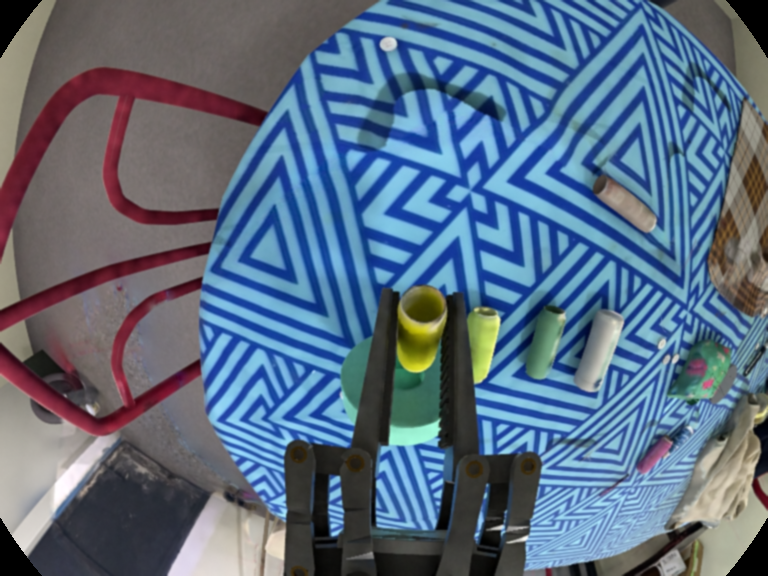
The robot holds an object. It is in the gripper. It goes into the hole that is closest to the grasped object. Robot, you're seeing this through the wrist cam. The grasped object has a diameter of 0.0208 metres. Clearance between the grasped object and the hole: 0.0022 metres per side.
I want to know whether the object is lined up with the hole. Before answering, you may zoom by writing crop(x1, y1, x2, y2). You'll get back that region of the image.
crop(300, 210, 500, 410)
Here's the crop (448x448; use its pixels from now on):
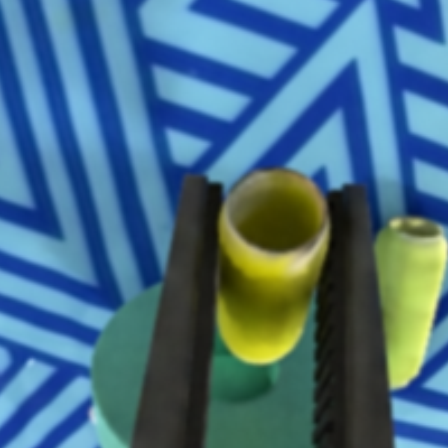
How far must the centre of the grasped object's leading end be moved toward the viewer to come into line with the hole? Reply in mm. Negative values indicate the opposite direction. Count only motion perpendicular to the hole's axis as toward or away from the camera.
-0.9
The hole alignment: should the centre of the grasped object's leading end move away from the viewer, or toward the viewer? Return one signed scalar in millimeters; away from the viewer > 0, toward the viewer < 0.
+0.9
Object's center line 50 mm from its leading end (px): [274, 229]
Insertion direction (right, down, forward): [-0.03, 0.82, 0.57]
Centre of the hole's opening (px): [231, 365]
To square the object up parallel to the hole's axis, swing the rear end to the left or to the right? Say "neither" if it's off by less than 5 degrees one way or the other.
neither
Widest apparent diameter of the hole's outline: 94 px
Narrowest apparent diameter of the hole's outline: 72 px
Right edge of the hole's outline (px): [278, 371]
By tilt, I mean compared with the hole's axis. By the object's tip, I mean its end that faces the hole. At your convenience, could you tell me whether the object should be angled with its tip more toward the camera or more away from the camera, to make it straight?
Toward
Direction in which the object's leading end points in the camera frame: [0.04, 0.56, 0.82]
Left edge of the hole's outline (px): [185, 358]
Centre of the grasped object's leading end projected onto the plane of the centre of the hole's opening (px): [253, 370]
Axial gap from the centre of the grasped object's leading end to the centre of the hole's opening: 16.4 mm
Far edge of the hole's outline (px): [237, 330]
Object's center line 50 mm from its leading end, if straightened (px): [283, 162]
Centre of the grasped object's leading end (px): [259, 329]
